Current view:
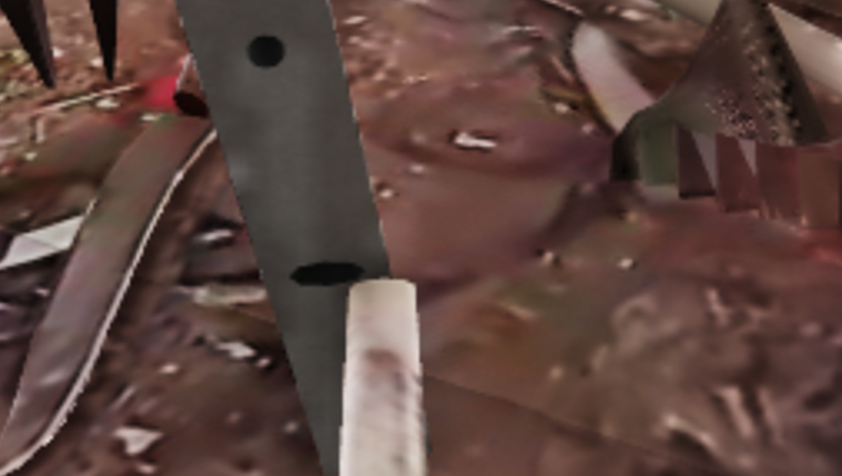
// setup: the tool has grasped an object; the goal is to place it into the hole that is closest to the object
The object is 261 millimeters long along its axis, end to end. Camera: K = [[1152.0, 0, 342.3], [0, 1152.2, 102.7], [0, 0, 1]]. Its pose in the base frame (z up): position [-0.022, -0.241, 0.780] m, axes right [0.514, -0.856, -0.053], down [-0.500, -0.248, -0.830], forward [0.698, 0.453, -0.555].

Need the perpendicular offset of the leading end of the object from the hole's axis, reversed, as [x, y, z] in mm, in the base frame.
[-6.7, 8.9, -2.2]
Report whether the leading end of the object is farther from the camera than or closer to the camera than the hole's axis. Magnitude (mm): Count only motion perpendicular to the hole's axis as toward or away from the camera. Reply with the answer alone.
1 mm closer
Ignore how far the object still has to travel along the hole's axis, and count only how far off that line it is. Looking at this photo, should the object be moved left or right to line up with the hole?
It should be moved left.
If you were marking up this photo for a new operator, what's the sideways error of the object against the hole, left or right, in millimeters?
Right, 11 mm
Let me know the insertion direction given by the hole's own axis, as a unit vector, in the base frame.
[0.80, 0.61, 0.00]
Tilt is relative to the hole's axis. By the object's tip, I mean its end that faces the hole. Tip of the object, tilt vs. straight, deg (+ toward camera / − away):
-17°
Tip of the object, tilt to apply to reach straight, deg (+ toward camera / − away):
17°
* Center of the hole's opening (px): (326, 273)
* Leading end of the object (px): (381, 287)
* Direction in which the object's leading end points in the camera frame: [0.03, -0.30, 0.95]
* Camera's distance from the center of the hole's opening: 25.8 cm
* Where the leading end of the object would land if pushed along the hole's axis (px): (376, 260)
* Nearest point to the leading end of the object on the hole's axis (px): (330, 301)
